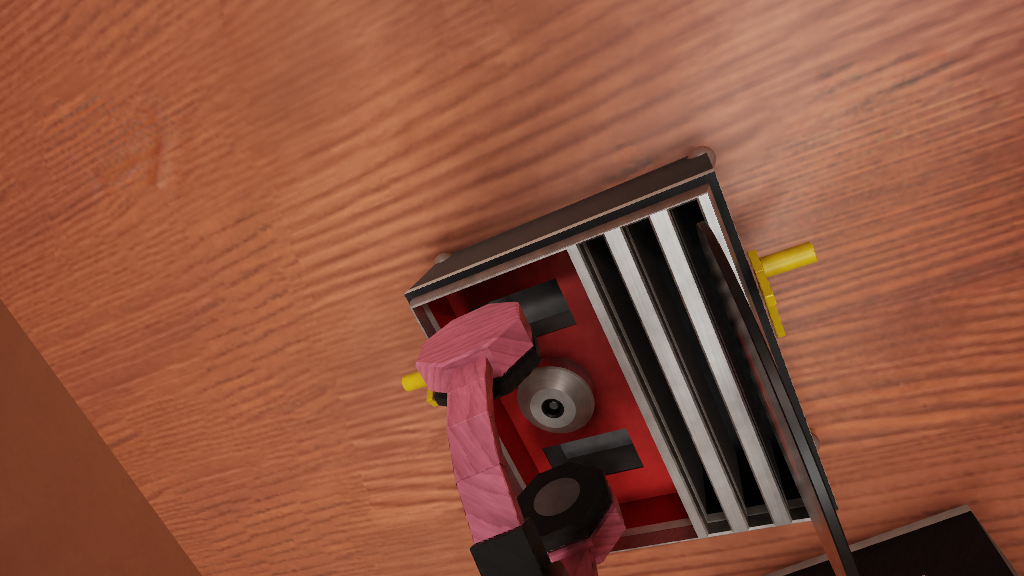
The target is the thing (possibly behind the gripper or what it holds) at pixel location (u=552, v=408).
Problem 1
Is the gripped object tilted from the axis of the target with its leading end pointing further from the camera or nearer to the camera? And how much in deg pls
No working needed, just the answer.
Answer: further, 9 deg
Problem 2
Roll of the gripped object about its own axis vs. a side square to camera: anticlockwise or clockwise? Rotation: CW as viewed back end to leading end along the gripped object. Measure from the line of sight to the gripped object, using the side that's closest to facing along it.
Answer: anticlockwise
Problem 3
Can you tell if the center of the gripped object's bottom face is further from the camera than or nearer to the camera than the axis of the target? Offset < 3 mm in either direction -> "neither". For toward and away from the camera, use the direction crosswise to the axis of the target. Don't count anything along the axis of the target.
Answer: neither
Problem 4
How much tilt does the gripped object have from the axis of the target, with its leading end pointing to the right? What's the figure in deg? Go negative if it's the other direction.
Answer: -13
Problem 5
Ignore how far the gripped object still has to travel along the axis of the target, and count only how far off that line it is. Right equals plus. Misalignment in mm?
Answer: -12.2 mm
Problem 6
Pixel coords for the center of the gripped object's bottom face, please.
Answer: [523, 411]
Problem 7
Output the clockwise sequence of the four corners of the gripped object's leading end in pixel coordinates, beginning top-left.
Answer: [448, 321], [492, 301], [591, 492], [551, 508]
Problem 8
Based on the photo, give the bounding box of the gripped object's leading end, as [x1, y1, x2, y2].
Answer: [448, 301, 591, 508]
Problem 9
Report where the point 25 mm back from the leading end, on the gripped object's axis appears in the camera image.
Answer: [525, 442]
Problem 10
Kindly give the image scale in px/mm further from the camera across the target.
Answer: 1.7
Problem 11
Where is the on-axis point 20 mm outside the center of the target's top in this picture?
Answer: [544, 434]
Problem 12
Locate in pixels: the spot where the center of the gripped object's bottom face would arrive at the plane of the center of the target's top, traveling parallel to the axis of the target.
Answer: [529, 396]
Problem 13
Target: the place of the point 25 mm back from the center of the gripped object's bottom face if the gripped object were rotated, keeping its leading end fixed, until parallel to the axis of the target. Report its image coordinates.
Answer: [510, 446]
